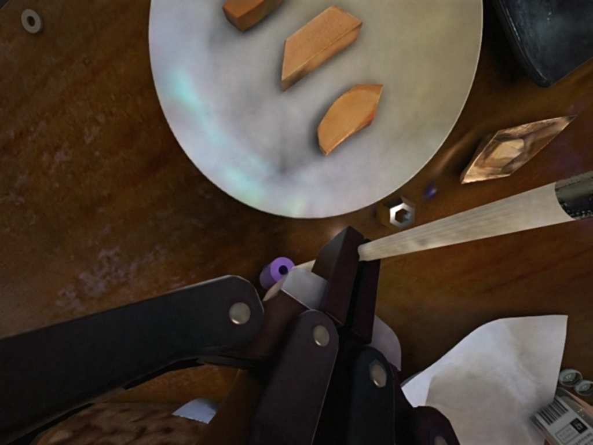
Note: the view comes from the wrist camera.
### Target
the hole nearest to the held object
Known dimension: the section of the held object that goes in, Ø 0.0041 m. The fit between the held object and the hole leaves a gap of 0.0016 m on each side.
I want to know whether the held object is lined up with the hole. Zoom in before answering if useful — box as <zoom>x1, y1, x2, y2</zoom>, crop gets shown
<zoom>240, 220, 340, 320</zoom>
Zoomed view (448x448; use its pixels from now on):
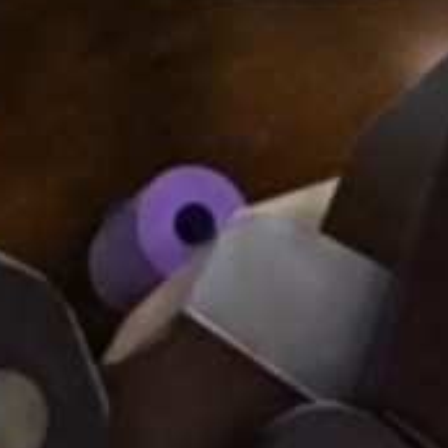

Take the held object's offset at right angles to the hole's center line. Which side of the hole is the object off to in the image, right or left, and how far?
Right, 2.5 mm

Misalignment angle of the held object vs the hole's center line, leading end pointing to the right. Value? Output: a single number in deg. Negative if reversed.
3

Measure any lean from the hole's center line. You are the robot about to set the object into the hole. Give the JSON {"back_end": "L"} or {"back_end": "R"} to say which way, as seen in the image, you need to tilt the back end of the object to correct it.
{"back_end": "R"}

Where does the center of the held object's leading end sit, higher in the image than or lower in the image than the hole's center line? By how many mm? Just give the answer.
Lower, 2.4 mm

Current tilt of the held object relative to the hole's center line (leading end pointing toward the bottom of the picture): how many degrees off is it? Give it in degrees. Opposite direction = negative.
-7

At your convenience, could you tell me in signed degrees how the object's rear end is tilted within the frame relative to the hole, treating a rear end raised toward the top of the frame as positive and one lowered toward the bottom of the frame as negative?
-7°
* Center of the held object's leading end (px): [211, 237]
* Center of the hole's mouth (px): [194, 224]
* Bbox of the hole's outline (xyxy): [174, 203, 214, 245]
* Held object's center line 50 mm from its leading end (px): [315, 210]
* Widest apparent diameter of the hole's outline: 43 px
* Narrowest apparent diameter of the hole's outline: 40 px
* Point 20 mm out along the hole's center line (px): [232, 197]
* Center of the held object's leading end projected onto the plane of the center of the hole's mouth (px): [208, 239]
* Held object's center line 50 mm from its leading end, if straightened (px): [332, 160]
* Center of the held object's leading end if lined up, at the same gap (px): [197, 221]
